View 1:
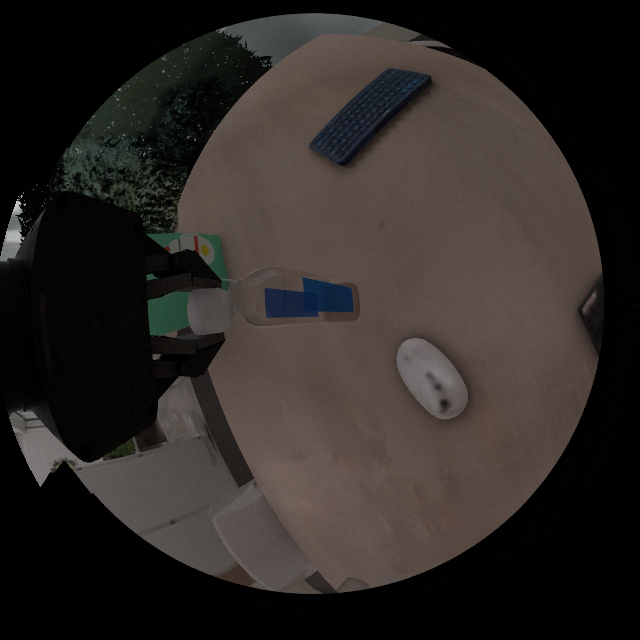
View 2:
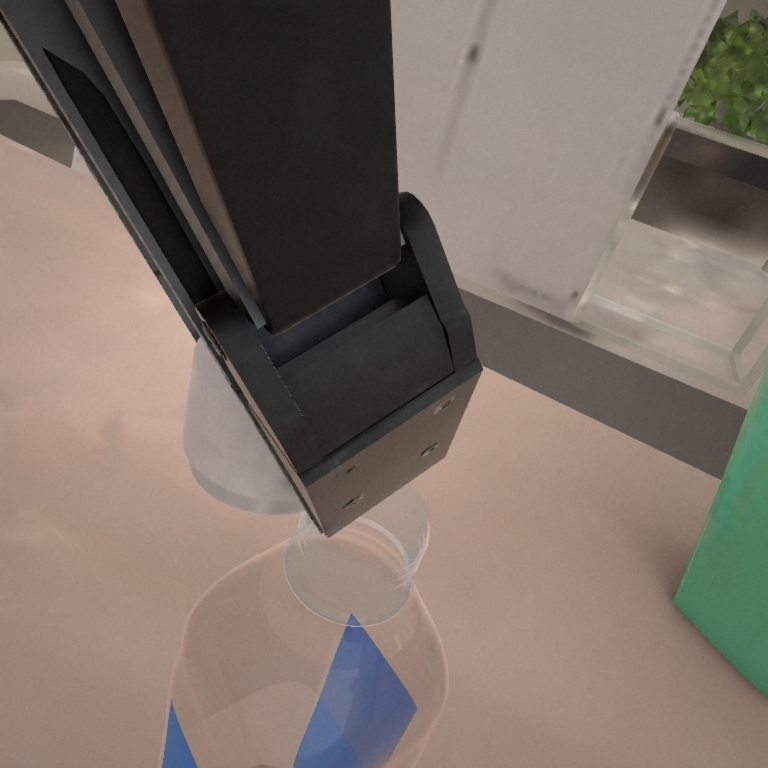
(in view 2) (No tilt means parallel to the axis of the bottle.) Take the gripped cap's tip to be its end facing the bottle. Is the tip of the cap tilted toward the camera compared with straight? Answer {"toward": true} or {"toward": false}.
{"toward": true}

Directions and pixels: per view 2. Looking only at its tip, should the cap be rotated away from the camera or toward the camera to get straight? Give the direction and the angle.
Away from the camera, 4.8°

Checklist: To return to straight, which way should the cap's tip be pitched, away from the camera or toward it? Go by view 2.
The tip should be pitched 4.8° away from the camera.

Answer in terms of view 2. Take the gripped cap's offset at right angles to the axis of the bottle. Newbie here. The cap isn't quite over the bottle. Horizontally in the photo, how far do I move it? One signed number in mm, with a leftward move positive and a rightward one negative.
-22.4 mm

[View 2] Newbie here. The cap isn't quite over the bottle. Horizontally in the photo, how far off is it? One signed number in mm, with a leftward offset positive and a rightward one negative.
+22.4 mm

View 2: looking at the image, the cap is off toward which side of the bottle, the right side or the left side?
the left side
